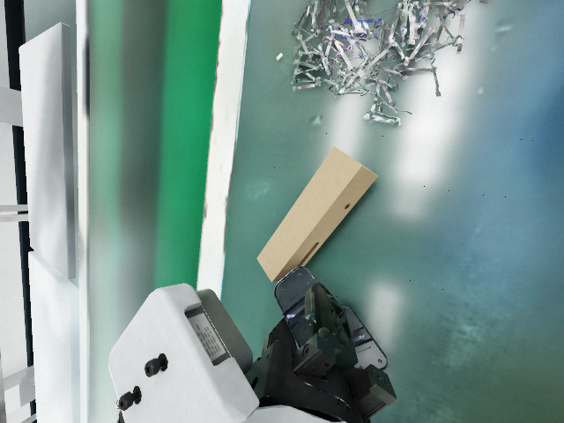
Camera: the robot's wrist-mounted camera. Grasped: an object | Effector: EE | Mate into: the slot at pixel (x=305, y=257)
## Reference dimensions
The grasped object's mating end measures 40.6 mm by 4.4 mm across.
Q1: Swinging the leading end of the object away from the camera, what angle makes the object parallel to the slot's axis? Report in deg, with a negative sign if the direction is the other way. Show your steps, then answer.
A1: If it were straight, the object would be seen about 69° from end-on
It's seen about 60° from end-on
Its rear end leans 69 - 60 = 9° towards the camera, so its leading end points away from the camera
Final answer: -9
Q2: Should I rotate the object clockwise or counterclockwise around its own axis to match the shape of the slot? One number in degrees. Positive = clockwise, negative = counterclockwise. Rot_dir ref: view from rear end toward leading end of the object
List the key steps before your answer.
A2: Across its leading end, its midline runs from [275, 285] to [298, 265]
Matched to the slot, that would run from [279, 285] to [294, 264]
So it's rolled about 24° clockwise
Final answer: -24
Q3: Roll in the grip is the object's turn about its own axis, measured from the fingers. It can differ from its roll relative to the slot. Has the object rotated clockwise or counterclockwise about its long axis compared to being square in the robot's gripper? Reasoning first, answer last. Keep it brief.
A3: Across its leading end, its midline runs from [275, 285] to [298, 265]
Square in the fingers, that would run from [277, 285] to [296, 264]
So it's rolled about 15° clockwise
Final answer: clockwise
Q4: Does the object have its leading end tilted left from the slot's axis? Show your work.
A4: Leading end at [286, 275]
30 mm back along its center line: [302, 302]
If it were straight, that would be at [305, 302]
The difference has a component of 1.8 px left
At about 1.15 px/mm, that's 1.8 / 1.15 = 1.6 mm
Its rear end leans asin(1.6 / 30) = 3° that way, so its leading end points right
Final answer: no
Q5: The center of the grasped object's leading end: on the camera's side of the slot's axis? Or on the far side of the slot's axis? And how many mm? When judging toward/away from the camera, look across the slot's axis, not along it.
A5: Unclear from this view: somewhere between 6.0 mm to the camera's side and 5.0 mm to the far side. A closer look or another angle would help.
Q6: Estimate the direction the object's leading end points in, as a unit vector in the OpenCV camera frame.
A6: [-0.44, -0.56, 0.70]
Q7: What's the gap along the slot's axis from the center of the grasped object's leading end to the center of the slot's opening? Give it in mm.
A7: 1.8 mm
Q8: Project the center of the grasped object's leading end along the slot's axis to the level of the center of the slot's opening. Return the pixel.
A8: [285, 273]
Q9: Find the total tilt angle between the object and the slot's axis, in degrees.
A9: 10
